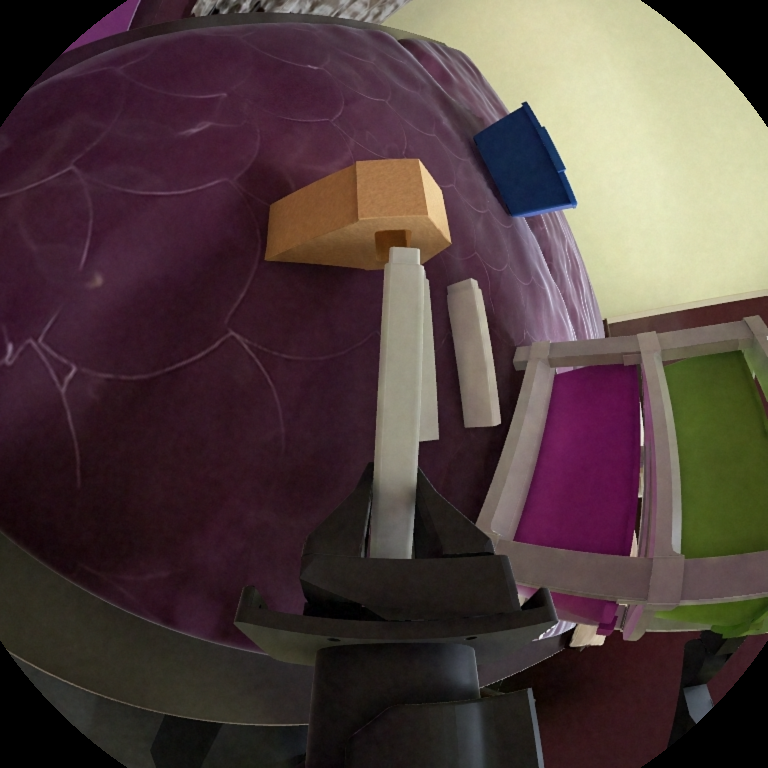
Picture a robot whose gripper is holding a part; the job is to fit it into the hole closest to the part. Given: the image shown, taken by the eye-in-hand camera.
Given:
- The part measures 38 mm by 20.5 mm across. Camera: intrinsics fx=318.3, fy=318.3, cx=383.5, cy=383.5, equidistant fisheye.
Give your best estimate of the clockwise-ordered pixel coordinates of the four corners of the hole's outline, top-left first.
(374, 231), (412, 229), (408, 259), (376, 261)
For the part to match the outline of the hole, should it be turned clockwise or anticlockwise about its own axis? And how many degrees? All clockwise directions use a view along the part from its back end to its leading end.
1 degree anticlockwise
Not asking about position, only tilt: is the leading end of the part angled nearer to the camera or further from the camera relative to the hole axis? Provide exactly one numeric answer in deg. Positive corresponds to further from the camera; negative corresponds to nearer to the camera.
1
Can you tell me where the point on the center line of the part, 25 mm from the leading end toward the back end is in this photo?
(401, 301)
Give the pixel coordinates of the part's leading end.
(402, 262)
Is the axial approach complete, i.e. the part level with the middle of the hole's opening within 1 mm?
No
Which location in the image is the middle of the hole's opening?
(392, 246)
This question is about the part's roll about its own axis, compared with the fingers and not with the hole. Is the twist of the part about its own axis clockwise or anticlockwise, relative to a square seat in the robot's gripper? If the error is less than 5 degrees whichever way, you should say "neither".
neither
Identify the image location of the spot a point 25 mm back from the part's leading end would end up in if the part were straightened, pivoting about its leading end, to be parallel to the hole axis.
(406, 301)
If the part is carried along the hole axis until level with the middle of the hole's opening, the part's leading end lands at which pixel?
(400, 234)
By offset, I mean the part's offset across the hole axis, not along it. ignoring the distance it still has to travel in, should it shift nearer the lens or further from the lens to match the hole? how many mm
further from the lens, 13.7 mm
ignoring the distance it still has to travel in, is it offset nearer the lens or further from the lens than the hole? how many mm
nearer the lens, 13.7 mm
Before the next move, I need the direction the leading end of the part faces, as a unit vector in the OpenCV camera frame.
[0.05, -0.99, 0.11]
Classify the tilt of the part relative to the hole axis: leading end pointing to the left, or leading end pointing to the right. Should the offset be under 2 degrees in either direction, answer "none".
Right
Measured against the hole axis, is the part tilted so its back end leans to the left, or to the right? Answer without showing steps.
Left
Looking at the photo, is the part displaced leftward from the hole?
No
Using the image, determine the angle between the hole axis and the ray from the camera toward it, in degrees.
60
